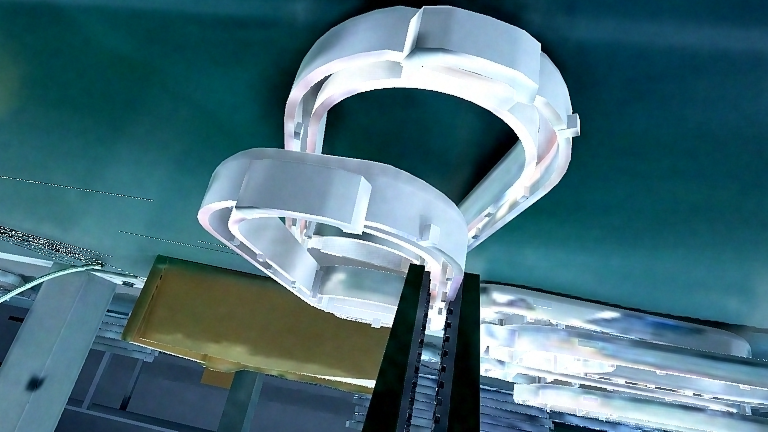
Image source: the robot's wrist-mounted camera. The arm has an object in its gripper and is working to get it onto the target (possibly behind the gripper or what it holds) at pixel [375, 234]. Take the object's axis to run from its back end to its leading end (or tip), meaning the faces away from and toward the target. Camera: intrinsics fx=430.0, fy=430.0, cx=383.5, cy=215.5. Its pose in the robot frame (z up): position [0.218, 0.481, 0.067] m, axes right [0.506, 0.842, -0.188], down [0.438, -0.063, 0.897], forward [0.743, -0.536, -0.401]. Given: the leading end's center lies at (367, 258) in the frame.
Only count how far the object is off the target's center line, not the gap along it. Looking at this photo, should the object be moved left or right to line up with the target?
It should be moved right.

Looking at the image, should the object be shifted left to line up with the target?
No
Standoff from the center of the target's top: 5.4 mm

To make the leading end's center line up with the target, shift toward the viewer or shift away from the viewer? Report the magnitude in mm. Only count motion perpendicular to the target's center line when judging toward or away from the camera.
Toward, 11.2 mm
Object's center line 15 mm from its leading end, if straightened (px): (359, 298)

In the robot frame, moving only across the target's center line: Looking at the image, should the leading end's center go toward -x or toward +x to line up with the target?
-x
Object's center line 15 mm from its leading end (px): (359, 299)

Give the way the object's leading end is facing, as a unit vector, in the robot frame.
[-0.05, 0.03, -1.00]

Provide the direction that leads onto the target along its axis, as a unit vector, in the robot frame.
[0.00, 0.00, -1.00]

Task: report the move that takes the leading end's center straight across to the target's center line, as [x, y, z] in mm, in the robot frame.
[-8.4, 7.4, 0.0]

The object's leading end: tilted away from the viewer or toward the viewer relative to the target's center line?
Toward

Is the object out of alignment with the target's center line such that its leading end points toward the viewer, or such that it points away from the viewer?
Toward
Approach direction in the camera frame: [0.19, -0.90, 0.40]
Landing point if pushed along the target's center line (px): (370, 244)
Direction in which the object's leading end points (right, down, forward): [0.19, -0.92, 0.34]
